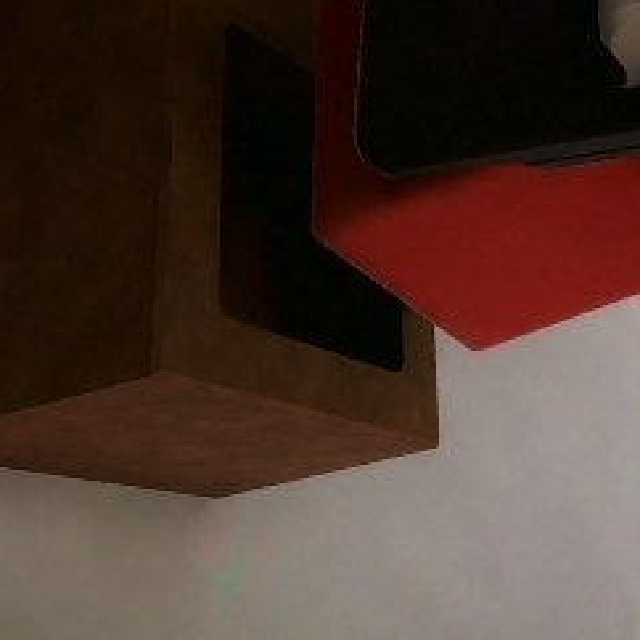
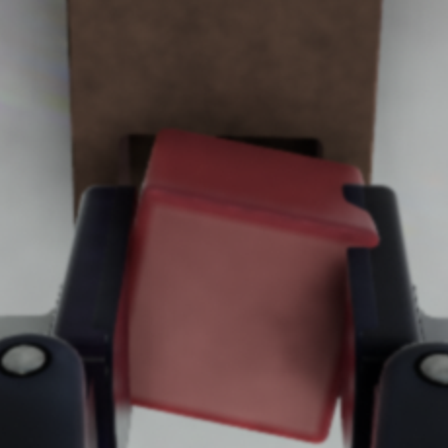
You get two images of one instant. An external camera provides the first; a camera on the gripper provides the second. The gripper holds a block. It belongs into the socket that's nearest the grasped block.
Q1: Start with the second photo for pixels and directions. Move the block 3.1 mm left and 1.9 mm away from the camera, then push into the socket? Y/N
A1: No. Swing the block's tail end 6° away from the camera, pivoting on its leading end. Roll it 11° counterclockwise, as seen from its tail end. Then make that move, and guide it straight in.
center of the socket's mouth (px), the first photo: (319, 205)
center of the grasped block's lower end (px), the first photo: (393, 182)
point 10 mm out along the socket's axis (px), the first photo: (403, 181)
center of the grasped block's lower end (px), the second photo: (239, 238)
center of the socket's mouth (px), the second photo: (218, 228)
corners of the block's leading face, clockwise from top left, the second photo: (159, 122), (362, 164), (315, 349), (121, 309)
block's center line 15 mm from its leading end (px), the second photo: (237, 278)
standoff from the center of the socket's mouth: 6.9 mm
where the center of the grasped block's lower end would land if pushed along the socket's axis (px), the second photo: (239, 218)
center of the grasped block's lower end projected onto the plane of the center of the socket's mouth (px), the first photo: (337, 199)

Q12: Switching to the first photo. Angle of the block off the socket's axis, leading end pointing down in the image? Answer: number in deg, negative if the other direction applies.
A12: 5

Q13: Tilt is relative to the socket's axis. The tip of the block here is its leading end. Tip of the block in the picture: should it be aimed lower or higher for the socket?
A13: higher
